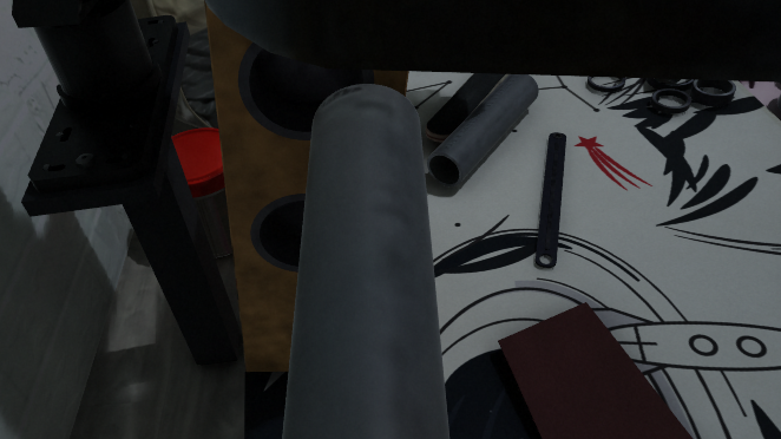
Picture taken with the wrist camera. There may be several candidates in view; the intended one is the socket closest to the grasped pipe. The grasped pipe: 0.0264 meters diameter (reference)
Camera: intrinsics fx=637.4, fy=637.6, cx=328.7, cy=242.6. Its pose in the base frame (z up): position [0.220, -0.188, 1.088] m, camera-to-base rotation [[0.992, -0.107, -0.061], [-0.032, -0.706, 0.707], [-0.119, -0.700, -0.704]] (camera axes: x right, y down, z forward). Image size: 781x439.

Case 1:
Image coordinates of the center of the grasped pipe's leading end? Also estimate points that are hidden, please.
(366, 129)
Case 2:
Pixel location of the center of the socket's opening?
(306, 84)
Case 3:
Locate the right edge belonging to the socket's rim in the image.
(363, 80)
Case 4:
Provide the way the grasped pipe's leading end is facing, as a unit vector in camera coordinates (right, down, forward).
[0.04, -0.73, 0.68]
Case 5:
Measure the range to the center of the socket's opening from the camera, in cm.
17.7 cm
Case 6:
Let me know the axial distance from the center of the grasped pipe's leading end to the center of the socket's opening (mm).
21.8 mm
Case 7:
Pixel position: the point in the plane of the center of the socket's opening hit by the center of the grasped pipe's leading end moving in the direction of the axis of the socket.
(360, 82)
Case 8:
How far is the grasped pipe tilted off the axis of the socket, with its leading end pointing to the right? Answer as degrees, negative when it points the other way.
4
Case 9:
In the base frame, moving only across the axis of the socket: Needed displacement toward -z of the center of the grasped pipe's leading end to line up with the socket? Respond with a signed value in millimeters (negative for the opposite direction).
-1.4
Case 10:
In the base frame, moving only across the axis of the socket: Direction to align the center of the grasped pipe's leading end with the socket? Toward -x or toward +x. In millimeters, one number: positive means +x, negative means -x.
-14.4
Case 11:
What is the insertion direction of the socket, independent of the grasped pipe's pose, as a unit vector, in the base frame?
[0.00, 1.00, 0.00]
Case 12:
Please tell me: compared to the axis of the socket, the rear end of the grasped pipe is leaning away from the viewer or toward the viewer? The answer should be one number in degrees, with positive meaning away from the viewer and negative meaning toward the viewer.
2
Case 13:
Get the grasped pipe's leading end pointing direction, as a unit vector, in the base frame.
[0.08, 1.00, 0.03]
